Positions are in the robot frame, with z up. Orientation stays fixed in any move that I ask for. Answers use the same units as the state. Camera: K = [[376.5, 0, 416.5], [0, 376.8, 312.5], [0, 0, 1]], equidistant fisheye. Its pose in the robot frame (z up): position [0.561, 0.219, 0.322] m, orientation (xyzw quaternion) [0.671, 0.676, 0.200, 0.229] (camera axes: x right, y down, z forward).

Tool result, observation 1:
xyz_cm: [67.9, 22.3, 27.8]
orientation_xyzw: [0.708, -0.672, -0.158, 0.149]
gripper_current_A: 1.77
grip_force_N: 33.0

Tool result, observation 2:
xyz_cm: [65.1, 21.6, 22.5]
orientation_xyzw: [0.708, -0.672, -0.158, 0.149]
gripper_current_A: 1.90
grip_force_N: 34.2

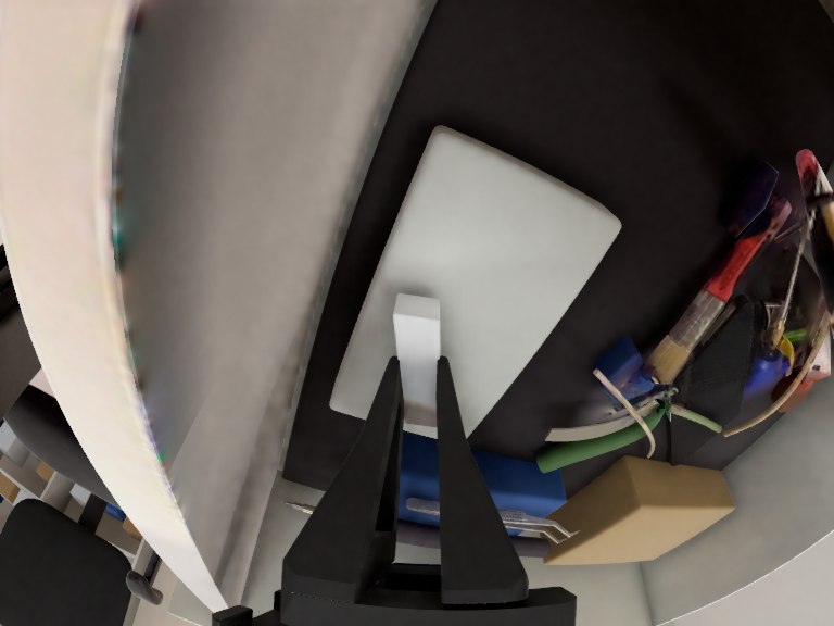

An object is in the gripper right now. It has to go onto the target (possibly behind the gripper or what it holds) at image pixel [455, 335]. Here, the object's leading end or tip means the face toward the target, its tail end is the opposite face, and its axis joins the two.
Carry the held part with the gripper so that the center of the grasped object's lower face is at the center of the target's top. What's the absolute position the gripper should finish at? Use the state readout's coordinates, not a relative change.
[64.5, 22.8, 22.0]
